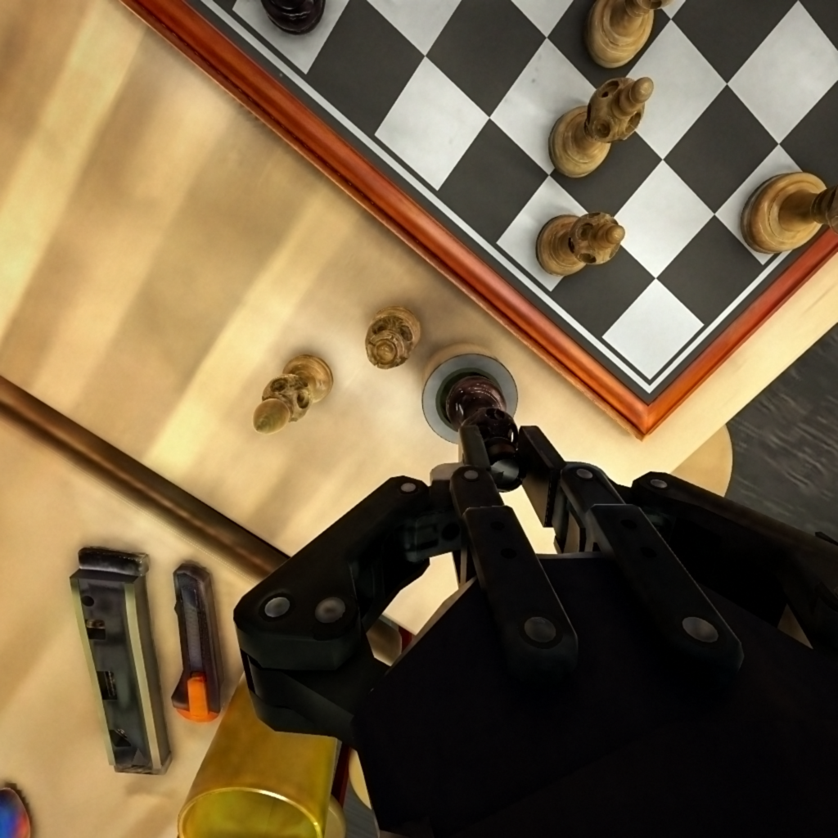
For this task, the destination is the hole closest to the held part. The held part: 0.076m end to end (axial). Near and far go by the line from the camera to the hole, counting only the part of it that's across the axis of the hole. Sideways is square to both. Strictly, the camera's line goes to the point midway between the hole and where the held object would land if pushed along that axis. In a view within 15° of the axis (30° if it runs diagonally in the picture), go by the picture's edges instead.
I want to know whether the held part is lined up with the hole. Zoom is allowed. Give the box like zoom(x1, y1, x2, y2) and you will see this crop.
zoom(400, 340, 550, 490)
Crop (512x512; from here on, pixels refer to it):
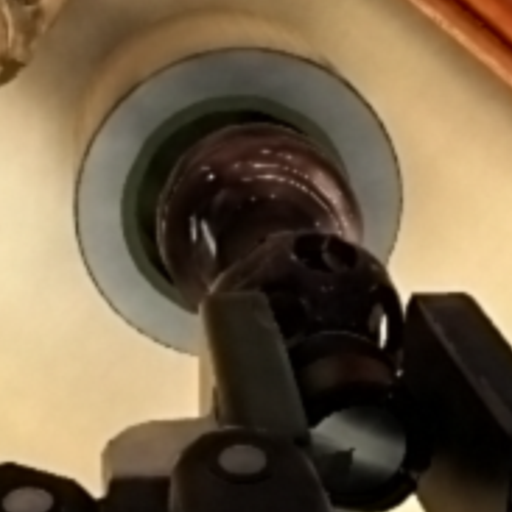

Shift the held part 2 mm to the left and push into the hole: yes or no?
Yes. It's already straight, so go ahead.
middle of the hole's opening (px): (238, 210)
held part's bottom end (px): (255, 218)
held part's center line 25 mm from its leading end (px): (281, 273)
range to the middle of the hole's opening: 23.0 cm
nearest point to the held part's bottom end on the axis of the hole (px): (243, 222)
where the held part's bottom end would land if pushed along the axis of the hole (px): (250, 206)
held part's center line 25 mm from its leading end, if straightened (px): (277, 271)
